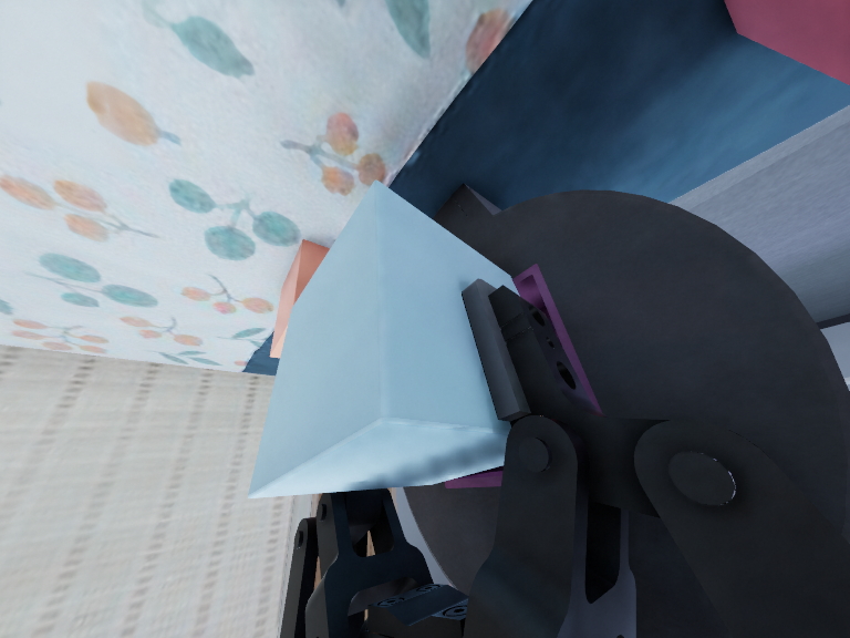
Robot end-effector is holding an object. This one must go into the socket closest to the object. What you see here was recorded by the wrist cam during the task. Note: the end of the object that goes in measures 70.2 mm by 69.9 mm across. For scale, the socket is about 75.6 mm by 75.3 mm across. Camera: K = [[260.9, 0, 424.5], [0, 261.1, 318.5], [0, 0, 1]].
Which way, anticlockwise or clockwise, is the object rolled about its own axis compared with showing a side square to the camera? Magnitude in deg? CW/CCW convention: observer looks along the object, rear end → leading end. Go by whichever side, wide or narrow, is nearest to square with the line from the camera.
36° anticlockwise
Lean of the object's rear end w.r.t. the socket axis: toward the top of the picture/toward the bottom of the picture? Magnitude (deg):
6° up
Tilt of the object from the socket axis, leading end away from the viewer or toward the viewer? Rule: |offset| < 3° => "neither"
neither
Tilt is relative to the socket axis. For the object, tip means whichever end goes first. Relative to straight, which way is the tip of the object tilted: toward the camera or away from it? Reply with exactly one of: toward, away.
away
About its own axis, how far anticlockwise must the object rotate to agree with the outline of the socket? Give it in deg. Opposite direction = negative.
-7
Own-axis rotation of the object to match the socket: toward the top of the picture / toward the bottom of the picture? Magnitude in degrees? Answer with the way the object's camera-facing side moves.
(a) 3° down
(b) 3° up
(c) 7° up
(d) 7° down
d
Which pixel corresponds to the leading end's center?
(472, 378)
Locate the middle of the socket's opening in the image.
(488, 381)
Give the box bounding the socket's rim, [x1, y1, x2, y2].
[429, 273, 612, 479]
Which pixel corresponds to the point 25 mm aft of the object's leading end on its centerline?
(430, 366)
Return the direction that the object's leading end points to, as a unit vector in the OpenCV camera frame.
[0.76, 0.31, 0.57]
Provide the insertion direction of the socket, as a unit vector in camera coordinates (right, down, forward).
[0.79, 0.22, 0.57]
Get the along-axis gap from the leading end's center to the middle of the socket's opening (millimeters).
12
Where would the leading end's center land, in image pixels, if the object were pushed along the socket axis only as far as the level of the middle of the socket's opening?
(489, 380)
